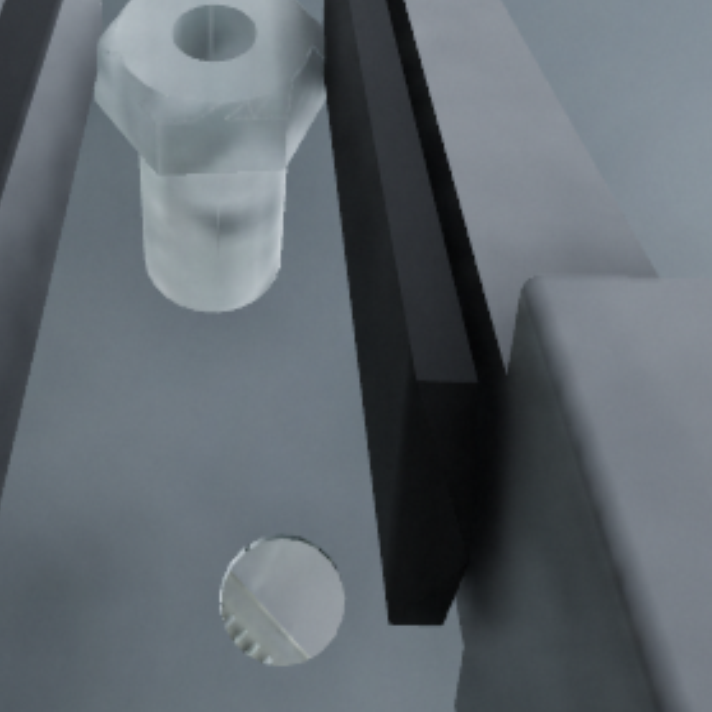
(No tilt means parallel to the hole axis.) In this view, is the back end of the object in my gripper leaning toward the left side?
No

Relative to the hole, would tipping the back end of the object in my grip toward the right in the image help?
No

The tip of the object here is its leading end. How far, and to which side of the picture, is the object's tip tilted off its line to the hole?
7° to the left

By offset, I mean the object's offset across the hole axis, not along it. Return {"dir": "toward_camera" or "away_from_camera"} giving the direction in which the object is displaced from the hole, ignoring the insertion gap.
{"dir": "away_from_camera"}

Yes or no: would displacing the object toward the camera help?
Yes
